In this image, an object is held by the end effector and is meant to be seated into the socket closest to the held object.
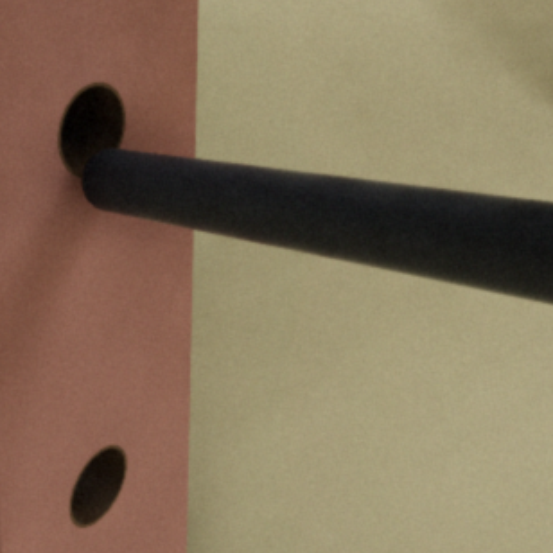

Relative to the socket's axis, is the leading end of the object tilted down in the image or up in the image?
Down
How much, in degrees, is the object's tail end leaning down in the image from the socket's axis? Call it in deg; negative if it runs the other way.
-5.7
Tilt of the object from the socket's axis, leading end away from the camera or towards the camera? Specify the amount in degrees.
12.6 degrees away
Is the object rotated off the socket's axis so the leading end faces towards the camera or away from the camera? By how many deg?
12.6 degrees away
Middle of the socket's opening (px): (93, 130)
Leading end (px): (105, 179)
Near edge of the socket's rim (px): (63, 120)
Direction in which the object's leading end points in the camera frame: [-0.67, -0.06, 0.74]
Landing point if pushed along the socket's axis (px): (86, 172)
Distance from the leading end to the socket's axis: 4 mm
